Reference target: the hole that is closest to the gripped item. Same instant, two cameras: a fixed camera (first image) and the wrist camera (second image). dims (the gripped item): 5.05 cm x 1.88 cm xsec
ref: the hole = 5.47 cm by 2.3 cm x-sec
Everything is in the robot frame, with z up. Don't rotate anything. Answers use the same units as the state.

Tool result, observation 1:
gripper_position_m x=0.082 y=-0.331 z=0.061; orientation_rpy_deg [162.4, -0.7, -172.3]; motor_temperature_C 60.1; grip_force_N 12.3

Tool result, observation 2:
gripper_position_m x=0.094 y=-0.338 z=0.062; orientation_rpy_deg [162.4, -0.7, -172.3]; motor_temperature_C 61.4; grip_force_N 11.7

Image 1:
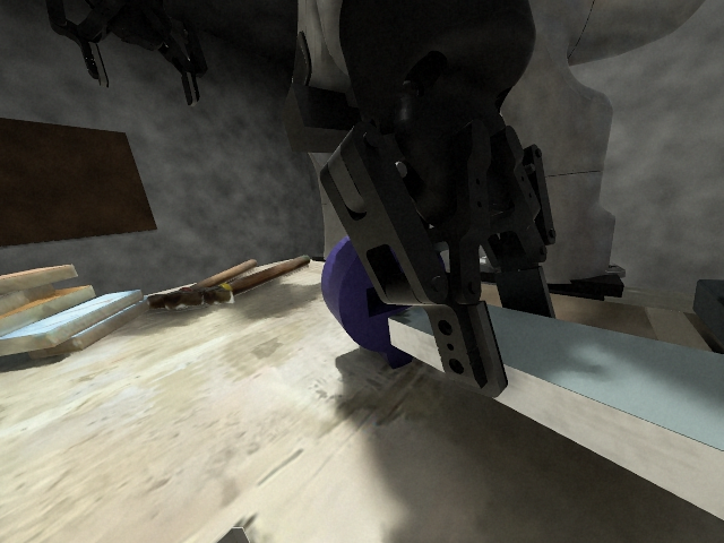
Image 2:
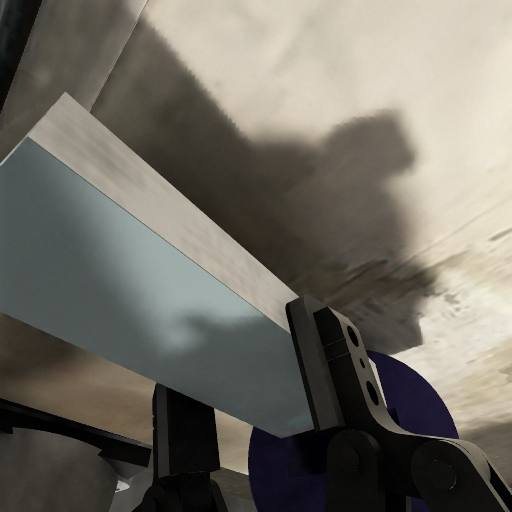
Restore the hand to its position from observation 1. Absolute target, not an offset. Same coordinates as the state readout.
x=0.082 y=-0.331 z=0.061

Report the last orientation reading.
[162.4, -0.7, -172.3]

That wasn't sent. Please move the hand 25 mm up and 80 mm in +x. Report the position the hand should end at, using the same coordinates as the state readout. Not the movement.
x=0.174 y=-0.338 z=0.087
